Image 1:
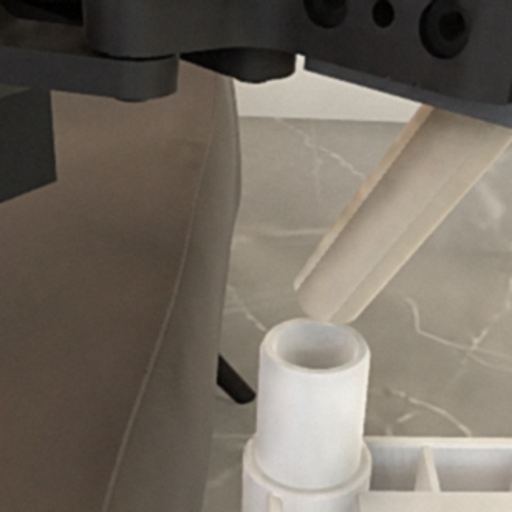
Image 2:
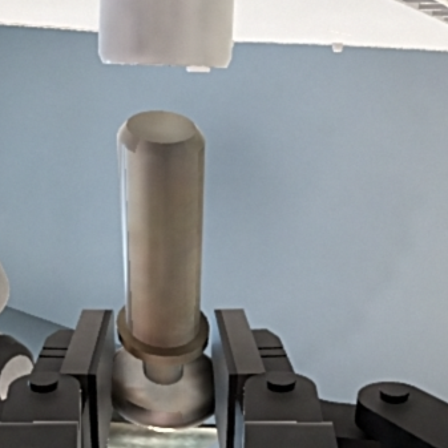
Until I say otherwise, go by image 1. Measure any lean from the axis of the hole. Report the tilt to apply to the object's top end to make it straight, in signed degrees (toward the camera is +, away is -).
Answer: -16°
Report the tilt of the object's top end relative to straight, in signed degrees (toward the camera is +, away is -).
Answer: +16°
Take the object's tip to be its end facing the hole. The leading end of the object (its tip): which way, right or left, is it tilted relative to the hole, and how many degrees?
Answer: Left, 25°
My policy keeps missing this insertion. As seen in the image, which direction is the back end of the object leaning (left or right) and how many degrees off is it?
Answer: Right, 25 degrees
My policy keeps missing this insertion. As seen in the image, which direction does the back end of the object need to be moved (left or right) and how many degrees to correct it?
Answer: Left, 25 degrees
